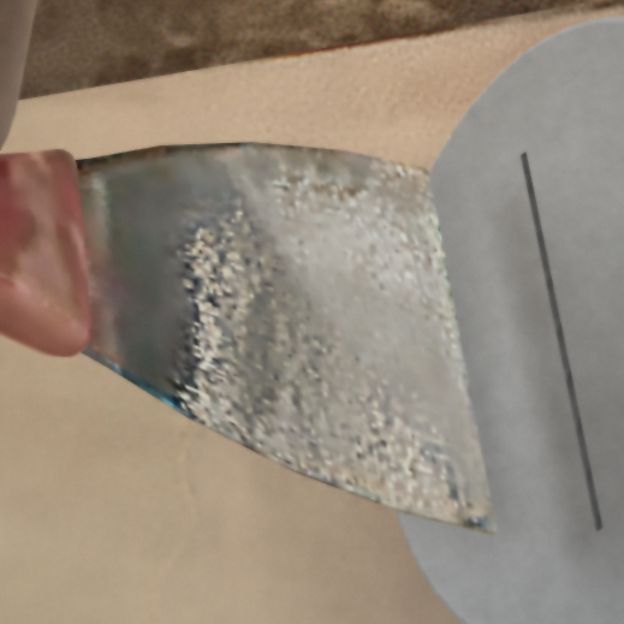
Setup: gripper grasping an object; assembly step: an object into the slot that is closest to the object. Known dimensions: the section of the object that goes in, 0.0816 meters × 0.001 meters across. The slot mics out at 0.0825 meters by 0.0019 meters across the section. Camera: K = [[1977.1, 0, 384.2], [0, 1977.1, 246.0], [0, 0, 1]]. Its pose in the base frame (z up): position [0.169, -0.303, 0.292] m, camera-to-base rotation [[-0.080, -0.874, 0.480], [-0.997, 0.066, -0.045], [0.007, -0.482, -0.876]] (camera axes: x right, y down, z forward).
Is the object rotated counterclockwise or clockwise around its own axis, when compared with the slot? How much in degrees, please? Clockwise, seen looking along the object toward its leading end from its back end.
1° counterclockwise
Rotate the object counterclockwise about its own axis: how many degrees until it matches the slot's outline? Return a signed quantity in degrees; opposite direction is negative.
-1
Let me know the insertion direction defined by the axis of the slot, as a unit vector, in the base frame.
[0.05, -0.83, -0.55]
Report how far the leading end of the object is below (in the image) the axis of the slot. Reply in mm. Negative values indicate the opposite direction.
5
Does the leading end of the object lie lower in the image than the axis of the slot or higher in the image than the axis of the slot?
Lower
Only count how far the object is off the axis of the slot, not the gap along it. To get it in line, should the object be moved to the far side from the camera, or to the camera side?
To the camera side, 13 mm.
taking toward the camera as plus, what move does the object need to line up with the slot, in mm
+13 mm
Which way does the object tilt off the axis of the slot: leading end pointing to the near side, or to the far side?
Far side
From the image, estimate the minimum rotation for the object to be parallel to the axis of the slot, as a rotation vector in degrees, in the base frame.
[-4, 0, 0]
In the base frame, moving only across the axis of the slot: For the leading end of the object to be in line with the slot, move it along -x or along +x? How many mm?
2 mm -x
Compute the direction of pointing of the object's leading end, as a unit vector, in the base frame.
[0.04, -0.79, -0.61]
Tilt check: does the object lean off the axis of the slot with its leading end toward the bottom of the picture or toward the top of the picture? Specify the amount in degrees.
3° down
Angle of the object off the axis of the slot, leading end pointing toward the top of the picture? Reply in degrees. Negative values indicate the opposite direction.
-3
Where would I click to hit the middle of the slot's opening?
[559, 332]
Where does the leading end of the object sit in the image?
[459, 342]
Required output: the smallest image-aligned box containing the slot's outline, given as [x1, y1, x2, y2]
[522, 154, 600, 529]
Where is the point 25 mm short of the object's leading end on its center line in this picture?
[359, 319]
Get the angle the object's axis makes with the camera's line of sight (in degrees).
51
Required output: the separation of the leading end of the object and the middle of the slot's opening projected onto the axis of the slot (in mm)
14
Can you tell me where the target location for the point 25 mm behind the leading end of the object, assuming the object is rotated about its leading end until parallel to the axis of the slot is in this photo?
[354, 324]
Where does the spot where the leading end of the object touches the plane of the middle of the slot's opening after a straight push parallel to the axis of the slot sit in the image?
[514, 351]
